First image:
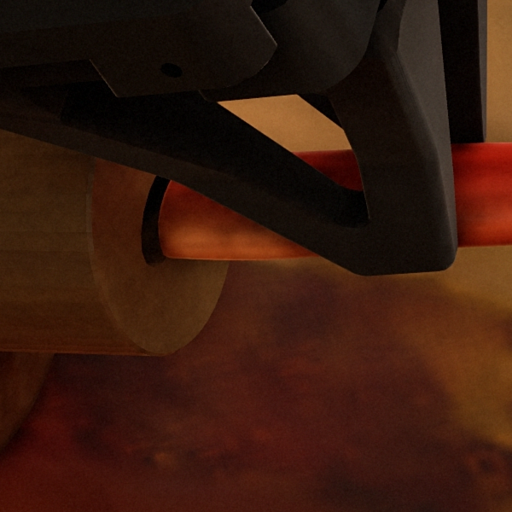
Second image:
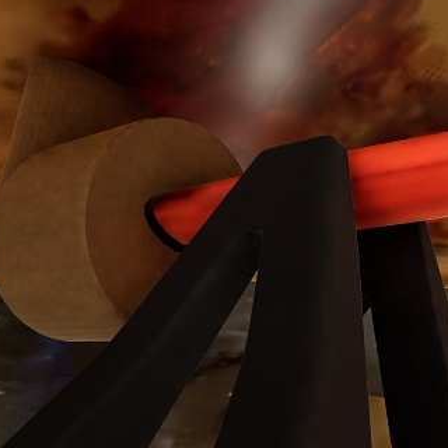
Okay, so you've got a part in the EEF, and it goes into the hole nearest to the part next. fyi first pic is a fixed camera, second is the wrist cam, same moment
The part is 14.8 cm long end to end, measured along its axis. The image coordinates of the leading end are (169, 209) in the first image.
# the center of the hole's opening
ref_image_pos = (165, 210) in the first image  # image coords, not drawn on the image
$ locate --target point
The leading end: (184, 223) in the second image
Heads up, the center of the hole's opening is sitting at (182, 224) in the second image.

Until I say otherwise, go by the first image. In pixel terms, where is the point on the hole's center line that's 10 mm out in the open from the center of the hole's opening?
(229, 210)
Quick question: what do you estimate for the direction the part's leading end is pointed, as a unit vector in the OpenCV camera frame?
[-0.85, 0.03, 0.52]
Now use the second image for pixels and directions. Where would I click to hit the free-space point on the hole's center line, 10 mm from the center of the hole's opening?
(221, 218)
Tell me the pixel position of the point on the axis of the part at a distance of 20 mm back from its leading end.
(262, 209)
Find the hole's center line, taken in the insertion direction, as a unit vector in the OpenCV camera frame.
[-0.80, 0.17, 0.57]
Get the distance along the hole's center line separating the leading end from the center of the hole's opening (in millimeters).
0.6 mm
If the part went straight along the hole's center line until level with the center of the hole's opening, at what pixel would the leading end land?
(181, 223)
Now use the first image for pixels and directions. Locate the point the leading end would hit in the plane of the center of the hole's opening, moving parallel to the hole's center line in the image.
(165, 209)
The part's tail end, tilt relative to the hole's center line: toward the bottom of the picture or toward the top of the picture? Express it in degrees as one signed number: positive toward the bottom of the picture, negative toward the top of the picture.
-3
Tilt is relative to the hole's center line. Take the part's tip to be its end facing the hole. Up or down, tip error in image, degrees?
Down 3°
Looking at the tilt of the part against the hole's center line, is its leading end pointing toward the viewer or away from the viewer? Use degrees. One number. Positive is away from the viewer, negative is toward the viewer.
-1
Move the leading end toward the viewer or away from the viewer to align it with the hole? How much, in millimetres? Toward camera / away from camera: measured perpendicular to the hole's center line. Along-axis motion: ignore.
Toward, 0.2 mm
